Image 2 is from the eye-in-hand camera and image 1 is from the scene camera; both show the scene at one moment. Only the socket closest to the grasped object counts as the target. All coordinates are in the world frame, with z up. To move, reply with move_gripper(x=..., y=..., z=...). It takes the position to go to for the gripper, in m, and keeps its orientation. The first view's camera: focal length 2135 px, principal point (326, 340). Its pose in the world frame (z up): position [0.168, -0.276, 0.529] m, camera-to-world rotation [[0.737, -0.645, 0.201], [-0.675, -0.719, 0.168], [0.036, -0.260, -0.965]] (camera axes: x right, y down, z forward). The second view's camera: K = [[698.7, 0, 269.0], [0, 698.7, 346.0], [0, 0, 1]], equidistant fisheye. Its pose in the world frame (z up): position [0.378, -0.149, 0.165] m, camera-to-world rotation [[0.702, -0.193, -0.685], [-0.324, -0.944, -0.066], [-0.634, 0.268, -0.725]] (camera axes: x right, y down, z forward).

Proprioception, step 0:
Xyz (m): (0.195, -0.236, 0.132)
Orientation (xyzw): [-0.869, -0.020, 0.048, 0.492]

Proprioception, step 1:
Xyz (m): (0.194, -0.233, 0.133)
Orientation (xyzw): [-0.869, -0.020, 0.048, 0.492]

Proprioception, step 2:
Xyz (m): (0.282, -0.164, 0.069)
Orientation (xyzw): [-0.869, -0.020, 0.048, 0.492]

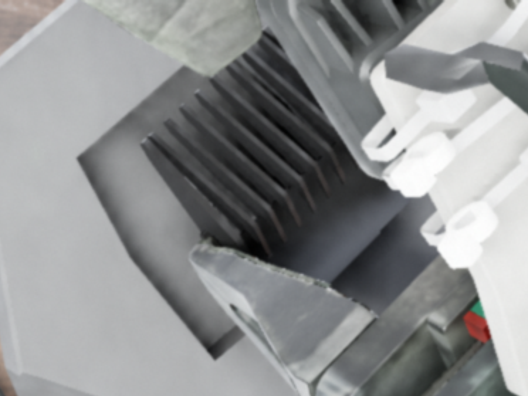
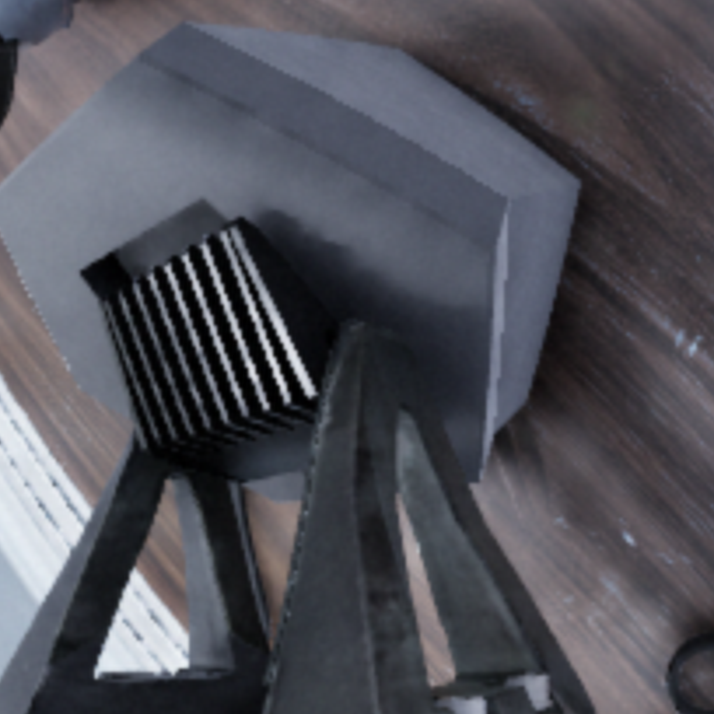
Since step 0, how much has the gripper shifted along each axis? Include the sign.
(0.087, 0.072, -0.063)
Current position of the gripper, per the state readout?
(0.282, -0.164, 0.069)
